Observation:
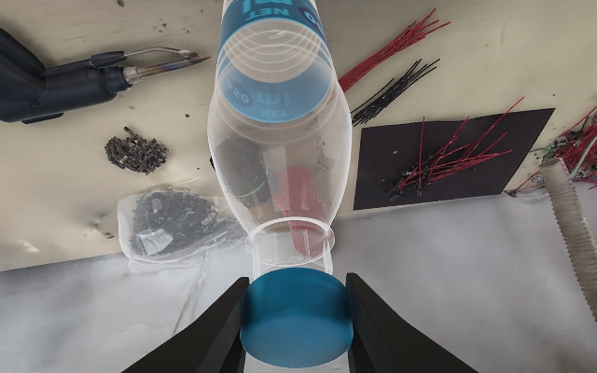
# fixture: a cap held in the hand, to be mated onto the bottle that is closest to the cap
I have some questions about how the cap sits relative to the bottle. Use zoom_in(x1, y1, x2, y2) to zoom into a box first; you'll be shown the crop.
zoom_in(200, 203, 370, 373)
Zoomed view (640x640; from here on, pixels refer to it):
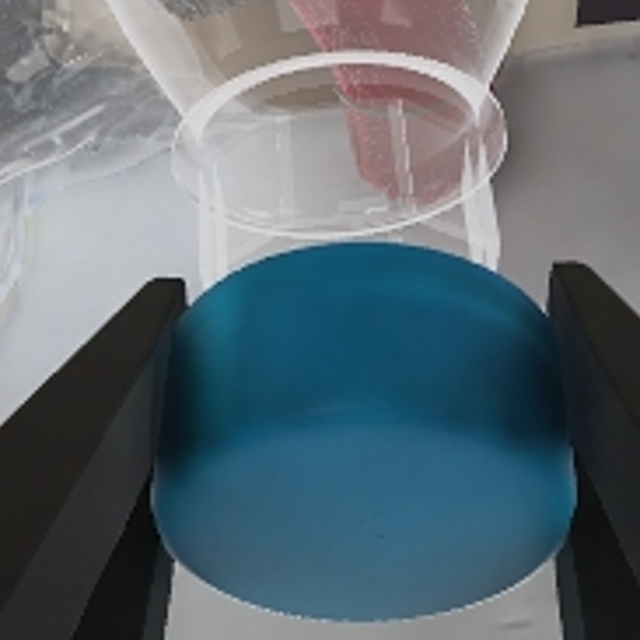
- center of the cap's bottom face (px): [363, 364]
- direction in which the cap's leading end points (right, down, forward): [-0.01, -0.61, 0.79]
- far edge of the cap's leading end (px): [369, 469]

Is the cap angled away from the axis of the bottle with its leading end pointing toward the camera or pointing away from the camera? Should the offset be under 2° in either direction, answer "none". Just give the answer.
away
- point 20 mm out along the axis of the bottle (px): [373, 529]
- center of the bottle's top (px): [351, 284]
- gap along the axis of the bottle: 6.8 mm
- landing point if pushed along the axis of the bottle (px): [356, 287]

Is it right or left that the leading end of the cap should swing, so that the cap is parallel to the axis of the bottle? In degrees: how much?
4° left
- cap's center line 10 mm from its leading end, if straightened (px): [374, 489]
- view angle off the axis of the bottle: 65°
